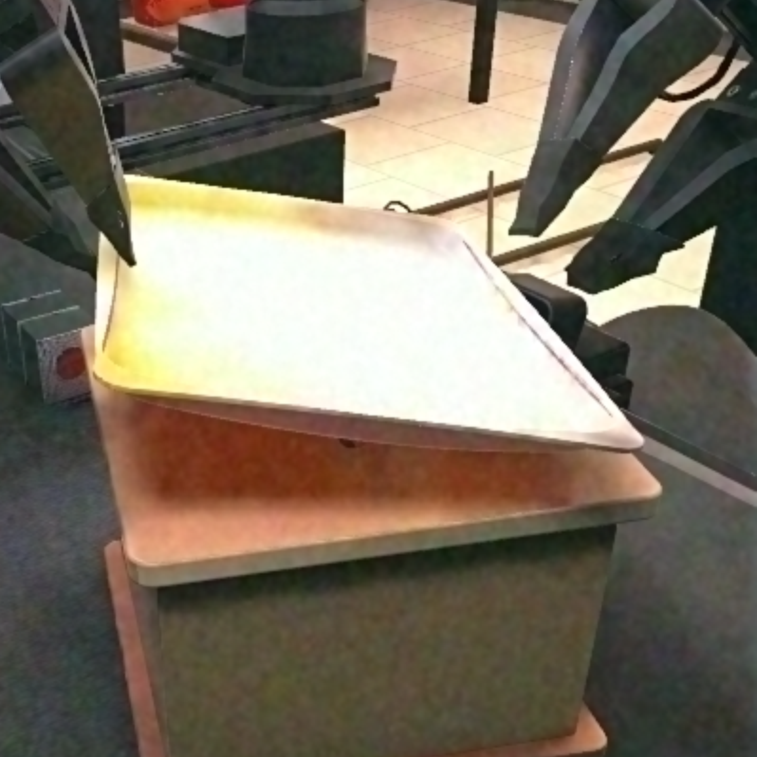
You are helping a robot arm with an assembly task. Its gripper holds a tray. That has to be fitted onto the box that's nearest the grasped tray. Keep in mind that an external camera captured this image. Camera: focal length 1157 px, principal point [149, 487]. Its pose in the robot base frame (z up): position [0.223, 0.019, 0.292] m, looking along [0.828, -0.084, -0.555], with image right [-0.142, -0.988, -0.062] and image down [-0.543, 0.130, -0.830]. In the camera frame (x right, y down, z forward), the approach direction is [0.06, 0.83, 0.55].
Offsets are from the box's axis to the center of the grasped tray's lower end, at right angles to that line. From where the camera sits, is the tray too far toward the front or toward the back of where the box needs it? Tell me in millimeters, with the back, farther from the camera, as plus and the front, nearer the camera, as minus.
+19.3 mm

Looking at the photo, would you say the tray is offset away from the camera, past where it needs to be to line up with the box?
Yes

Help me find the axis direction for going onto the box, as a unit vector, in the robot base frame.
[0.00, 0.00, -1.00]

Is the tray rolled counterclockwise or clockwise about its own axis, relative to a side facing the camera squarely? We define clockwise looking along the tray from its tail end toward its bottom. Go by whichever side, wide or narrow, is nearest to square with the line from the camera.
Counterclockwise

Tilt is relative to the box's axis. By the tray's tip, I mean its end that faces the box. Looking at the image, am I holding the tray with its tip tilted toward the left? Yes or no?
Yes

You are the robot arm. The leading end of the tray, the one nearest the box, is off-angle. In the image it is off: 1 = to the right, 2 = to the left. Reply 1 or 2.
2

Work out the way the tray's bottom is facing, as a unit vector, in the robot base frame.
[-0.06, 0.21, -0.98]

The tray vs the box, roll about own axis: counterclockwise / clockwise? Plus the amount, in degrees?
7° clockwise

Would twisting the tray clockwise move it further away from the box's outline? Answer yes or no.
Yes

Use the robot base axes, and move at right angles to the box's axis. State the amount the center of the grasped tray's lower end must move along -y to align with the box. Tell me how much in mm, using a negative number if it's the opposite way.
1.7

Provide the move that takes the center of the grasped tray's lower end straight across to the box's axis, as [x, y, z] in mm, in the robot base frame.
[-20.5, -1.7, 0.0]

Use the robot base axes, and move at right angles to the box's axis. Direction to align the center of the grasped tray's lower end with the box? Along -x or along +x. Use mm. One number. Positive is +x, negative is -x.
-20.5

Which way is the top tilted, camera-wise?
Away from the camera.

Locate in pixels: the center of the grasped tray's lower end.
[310, 313]

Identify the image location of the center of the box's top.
[331, 396]

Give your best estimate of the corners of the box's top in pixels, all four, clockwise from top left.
[77, 324], [470, 278], [673, 493], [129, 568]

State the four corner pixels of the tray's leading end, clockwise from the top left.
[111, 207], [437, 251], [612, 475], [104, 414]

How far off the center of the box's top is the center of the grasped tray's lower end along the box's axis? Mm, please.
19.8 mm

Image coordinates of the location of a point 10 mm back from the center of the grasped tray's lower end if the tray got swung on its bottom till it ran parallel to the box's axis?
[310, 285]

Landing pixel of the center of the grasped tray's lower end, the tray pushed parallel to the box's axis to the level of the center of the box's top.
[309, 367]

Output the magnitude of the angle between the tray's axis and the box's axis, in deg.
13
